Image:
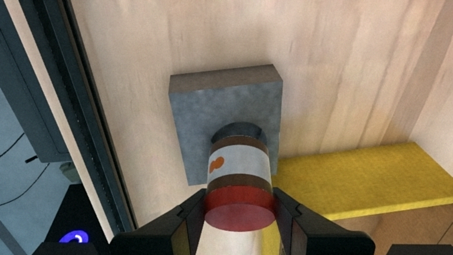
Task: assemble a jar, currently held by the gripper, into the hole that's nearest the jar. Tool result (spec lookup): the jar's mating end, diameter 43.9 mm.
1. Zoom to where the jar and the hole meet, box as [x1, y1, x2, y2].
[170, 90, 310, 230]
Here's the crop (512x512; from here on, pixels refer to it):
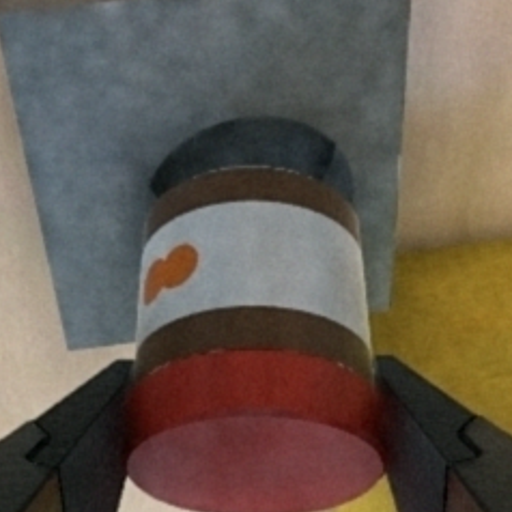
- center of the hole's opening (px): (250, 202)
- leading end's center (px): (251, 226)
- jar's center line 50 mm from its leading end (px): (254, 461)
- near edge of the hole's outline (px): (231, 119)
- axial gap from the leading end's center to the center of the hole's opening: 7.8 mm
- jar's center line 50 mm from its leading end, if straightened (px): (295, 424)
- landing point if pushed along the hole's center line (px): (245, 202)
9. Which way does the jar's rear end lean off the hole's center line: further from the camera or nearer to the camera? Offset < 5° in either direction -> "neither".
further
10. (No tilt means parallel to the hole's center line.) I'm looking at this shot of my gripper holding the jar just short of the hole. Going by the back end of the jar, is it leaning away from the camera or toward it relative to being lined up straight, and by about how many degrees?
Away from the camera, 11°
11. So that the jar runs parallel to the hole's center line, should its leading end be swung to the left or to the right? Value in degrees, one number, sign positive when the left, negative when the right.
10
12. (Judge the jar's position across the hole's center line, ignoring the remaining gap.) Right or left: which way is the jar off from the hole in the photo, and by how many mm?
Left, 1.0 mm
